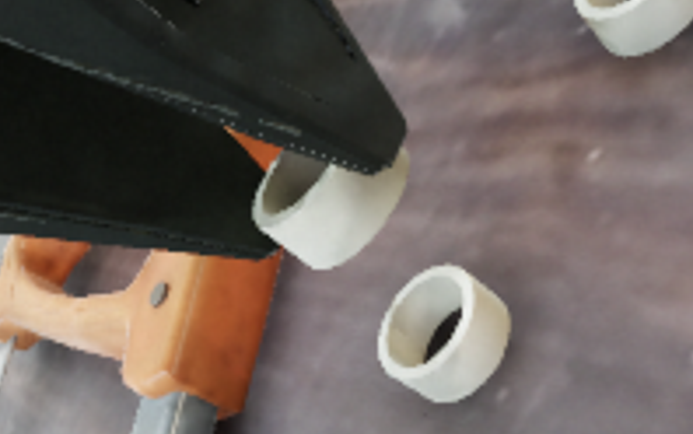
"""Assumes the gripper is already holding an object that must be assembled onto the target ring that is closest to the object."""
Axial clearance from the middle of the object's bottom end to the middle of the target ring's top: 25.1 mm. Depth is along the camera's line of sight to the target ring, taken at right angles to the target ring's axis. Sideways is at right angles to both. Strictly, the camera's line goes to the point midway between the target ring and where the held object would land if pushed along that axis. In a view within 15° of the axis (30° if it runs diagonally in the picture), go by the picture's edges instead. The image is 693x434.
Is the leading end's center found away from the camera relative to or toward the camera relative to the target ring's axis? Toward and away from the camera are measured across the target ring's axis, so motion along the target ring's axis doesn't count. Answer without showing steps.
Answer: toward

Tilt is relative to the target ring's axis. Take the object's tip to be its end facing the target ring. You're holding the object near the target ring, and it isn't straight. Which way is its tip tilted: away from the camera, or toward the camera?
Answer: toward

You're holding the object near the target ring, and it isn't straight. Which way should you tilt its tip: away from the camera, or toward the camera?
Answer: away

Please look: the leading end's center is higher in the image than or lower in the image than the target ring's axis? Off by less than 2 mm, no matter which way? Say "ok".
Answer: higher

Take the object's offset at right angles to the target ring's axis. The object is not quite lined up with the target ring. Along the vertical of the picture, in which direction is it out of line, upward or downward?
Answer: Upward
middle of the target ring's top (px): [423, 320]
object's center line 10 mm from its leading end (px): [303, 163]
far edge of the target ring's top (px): [394, 298]
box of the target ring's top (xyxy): [377, 264, 473, 378]
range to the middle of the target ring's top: 14.7 cm
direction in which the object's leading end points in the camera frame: [0.67, 0.46, 0.59]
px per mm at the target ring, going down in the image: 6.0
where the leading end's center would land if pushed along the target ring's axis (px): [466, 290]
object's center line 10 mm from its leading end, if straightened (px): [303, 168]
